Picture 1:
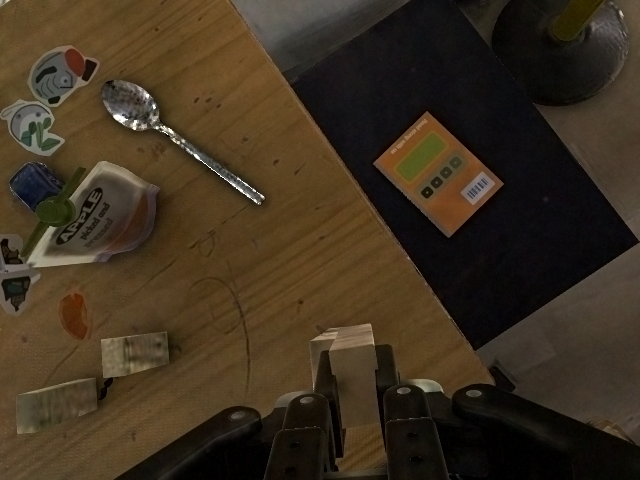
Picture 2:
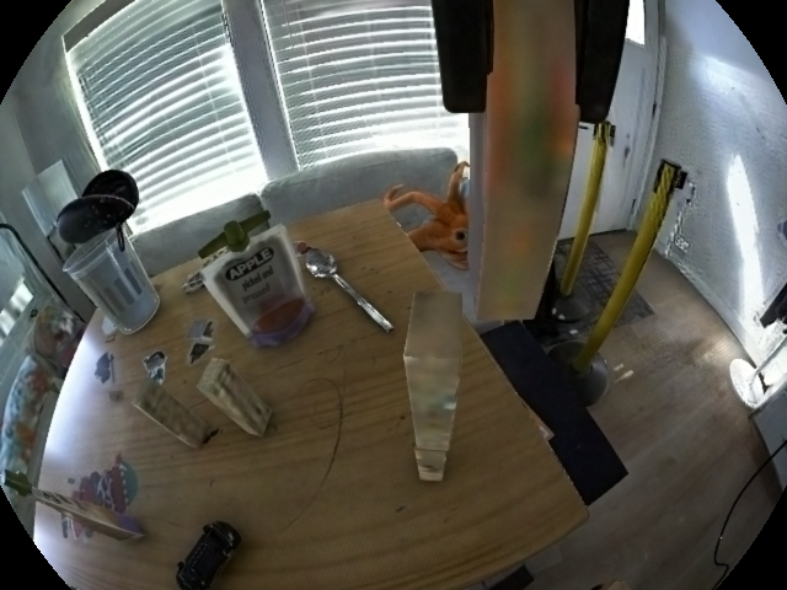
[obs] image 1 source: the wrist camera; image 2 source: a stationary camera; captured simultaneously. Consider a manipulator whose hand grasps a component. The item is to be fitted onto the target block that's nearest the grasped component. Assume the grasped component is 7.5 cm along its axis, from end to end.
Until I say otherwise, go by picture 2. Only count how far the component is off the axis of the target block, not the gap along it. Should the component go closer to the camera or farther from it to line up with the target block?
Closer
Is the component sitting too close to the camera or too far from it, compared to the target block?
Too far
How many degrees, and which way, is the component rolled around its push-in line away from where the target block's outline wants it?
3.4° counterclockwise.
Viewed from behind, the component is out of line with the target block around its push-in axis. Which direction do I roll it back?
Clockwise
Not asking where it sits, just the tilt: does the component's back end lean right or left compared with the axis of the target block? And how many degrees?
Right, 0.6°
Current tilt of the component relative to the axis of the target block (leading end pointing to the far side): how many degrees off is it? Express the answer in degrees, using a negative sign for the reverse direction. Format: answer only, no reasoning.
+2.2
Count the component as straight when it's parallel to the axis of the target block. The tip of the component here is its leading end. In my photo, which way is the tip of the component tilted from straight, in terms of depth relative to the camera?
Away from the camera
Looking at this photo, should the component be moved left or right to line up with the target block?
It should be moved left.
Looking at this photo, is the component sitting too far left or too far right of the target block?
It's sitting too far right.
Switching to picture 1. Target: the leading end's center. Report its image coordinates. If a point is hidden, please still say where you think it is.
(359, 352)
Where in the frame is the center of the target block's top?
(326, 365)
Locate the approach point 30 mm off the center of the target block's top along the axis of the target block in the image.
(320, 374)
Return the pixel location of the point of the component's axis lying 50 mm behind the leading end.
(359, 370)
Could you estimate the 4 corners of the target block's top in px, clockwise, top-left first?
(308, 340), (339, 337), (344, 390), (313, 393)
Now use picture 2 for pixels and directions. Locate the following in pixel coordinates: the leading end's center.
(498, 285)
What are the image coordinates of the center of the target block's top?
(435, 321)
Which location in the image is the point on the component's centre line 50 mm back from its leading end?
(516, 86)
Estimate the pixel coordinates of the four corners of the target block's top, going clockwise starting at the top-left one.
(413, 289), (462, 290), (462, 359), (402, 357)
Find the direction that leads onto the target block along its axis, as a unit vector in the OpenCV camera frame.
[0.12, 0.72, 0.68]
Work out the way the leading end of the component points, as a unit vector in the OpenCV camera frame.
[0.12, 0.70, 0.71]
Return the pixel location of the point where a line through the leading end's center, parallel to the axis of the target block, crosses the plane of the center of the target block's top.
(494, 307)
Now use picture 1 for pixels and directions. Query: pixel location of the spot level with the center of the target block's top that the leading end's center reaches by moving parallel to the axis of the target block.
(359, 350)
